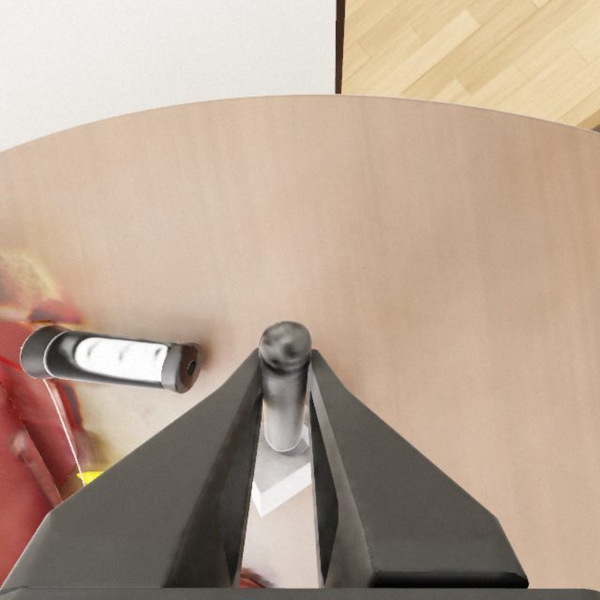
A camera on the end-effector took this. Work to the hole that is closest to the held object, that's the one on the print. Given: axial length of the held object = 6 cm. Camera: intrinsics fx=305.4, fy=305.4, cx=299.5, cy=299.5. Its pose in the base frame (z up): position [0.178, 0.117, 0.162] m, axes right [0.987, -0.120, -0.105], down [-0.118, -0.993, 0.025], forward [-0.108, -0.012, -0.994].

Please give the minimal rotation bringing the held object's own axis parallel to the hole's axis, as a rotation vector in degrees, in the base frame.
[-1, 0, 0]
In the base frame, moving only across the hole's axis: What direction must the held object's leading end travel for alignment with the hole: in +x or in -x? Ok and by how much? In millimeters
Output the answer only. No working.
3.4 mm +x
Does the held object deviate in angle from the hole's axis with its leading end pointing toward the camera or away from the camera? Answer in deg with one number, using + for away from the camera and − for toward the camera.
1
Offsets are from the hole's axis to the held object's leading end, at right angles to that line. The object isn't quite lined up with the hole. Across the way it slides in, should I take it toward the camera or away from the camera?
away
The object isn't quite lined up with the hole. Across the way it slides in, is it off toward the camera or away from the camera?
toward
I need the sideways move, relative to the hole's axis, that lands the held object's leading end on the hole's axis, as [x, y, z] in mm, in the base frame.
[3.4, 0.2, -1.5]
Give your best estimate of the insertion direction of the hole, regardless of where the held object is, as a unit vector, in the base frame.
[-0.20, -0.82, -0.54]
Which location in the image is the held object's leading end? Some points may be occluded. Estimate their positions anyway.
(283, 436)
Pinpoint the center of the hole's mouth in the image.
(291, 437)
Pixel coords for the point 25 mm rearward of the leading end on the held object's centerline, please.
(283, 401)
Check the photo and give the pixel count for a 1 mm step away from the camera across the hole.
2.1
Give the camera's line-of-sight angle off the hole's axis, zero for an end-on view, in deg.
31
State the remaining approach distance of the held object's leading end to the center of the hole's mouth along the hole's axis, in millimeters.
2.4 mm
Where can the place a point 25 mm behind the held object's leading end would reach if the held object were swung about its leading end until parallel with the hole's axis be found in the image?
(284, 400)
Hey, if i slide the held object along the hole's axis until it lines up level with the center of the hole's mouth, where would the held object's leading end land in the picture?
(283, 440)
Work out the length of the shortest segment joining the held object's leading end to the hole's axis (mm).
3.7
